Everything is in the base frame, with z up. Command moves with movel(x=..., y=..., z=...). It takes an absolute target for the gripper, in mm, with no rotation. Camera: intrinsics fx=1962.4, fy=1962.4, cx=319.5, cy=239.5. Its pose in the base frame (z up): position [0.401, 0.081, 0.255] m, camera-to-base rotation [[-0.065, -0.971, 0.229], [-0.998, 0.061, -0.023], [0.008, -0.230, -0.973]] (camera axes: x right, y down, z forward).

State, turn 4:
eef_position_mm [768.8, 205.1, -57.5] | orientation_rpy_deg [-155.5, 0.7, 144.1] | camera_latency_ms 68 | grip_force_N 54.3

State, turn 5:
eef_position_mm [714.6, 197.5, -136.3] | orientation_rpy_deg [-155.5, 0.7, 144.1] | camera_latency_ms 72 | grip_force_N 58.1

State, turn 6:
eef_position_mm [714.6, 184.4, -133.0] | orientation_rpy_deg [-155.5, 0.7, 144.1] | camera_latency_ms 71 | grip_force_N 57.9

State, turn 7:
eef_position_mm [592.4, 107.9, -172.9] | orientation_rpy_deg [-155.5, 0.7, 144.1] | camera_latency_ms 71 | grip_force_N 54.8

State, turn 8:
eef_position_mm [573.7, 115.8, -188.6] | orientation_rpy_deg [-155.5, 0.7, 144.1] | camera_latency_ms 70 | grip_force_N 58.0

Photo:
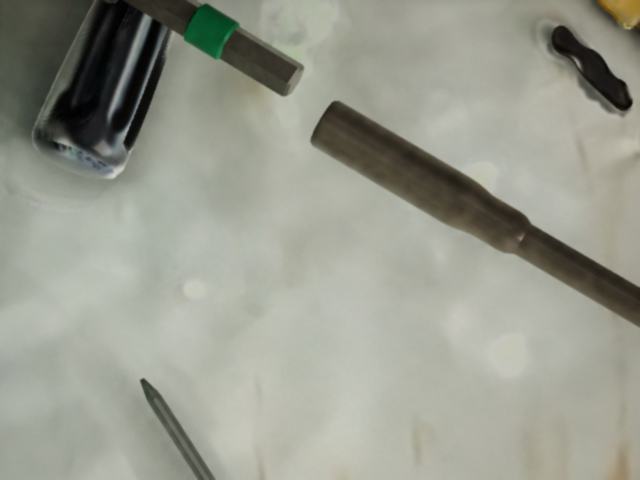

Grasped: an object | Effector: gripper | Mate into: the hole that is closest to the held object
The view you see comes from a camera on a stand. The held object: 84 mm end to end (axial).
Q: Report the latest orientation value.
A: [-155.5, 0.7, 144.1]
